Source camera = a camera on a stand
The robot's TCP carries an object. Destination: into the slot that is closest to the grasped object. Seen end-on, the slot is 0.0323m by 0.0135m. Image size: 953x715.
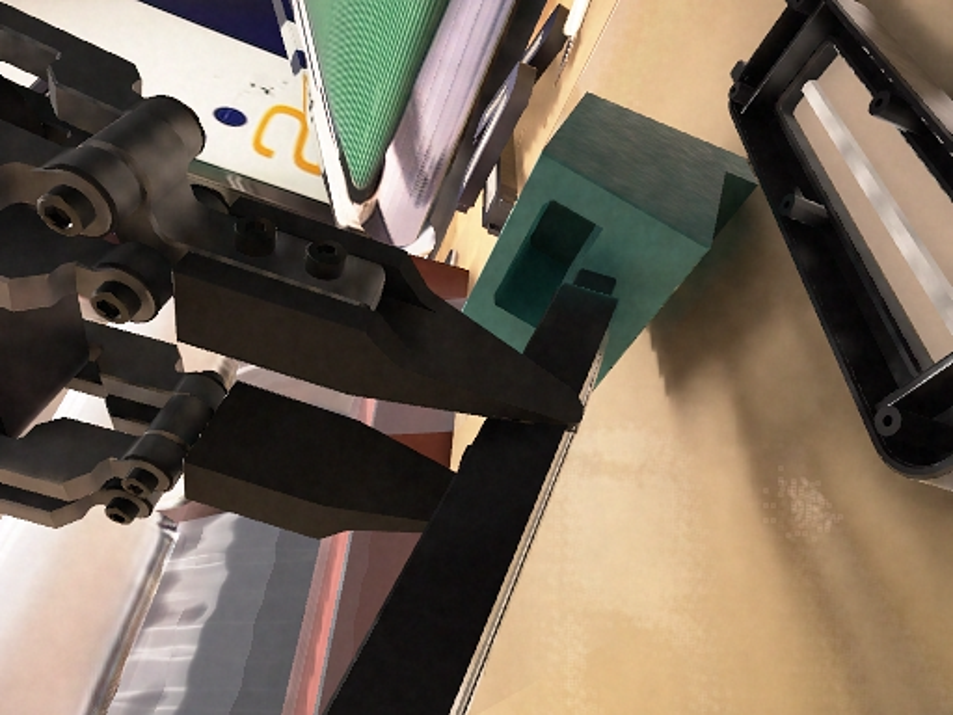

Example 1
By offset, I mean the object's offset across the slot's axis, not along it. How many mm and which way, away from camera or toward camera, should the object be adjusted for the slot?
4.9 mm toward the camera.
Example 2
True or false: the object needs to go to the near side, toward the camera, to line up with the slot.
True
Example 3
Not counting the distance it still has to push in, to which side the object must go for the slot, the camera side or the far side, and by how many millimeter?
To the camera side, 4.9 mm.
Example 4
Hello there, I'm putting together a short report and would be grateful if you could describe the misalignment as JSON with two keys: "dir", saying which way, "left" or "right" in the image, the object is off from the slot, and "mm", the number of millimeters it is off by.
{"dir": "right", "mm": 13.9}
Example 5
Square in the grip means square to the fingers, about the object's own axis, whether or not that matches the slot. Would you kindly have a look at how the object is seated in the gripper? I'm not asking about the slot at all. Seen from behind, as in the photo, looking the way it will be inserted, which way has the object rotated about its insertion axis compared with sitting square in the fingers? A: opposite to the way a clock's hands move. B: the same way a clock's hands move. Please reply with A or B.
A
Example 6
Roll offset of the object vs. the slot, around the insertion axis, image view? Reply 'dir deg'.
ccw 17
